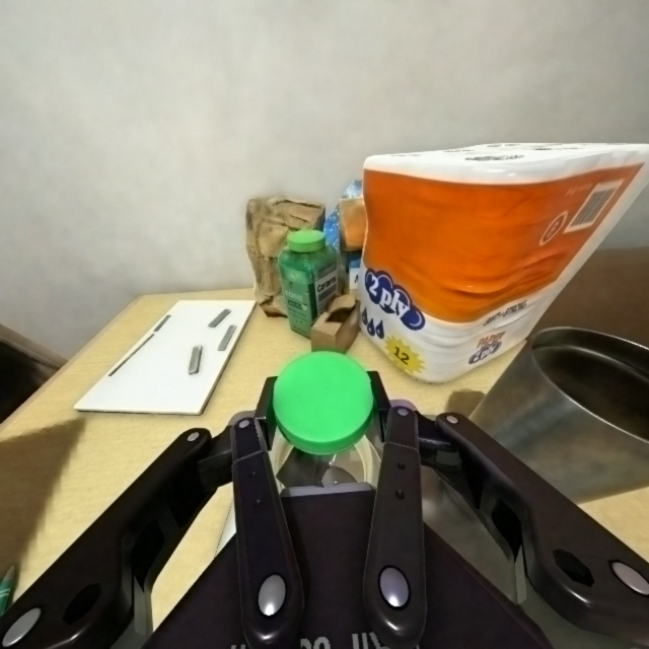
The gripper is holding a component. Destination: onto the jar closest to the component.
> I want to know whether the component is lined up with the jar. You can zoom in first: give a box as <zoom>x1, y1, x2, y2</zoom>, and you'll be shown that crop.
<zoom>130, 290, 440, 600</zoom>
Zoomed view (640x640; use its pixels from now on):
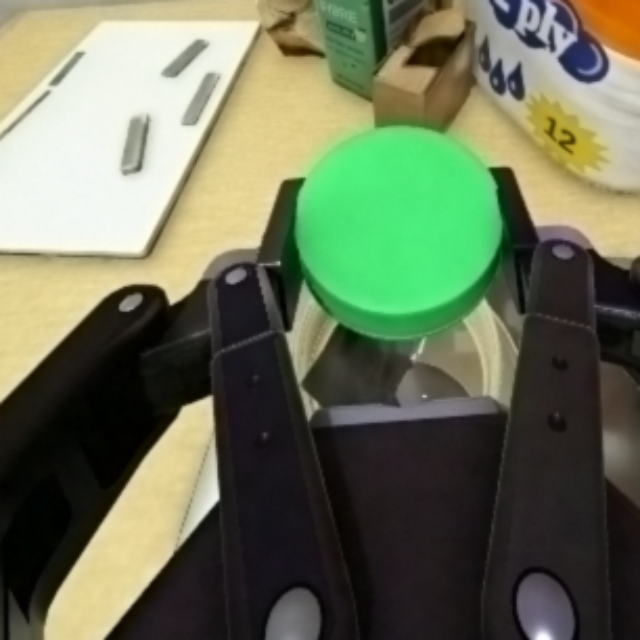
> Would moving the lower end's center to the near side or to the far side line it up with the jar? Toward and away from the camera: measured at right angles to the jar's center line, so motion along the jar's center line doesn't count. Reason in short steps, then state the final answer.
Lower end at (399, 228), jar at (396, 338)
Gap along the axis ≈ 5.0 mm
Pushed straight on, it lands at (400, 237)
Its miss has a component of 99.0 px to the far side
Scale that way ≈ 3.63 px/mm
Offset = 99.0 / 3.63 = 27.3 mm
So: Near side
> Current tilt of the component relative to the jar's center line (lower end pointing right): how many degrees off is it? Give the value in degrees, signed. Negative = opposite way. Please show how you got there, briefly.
Lower end at (399, 228)
10 mm back along its center line: (398, 210)
If it were straight, that would be at (398, 209)
The difference has a component of 0.0 px left
At about 3.57 px/mm, that's 0.0 / 3.57 = 0.0 mm
Its top leans asin(0.0 / 10) = 0° that way
So: 0
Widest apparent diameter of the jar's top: 232 px
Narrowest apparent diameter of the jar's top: 204 px
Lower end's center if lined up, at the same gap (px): (395, 330)
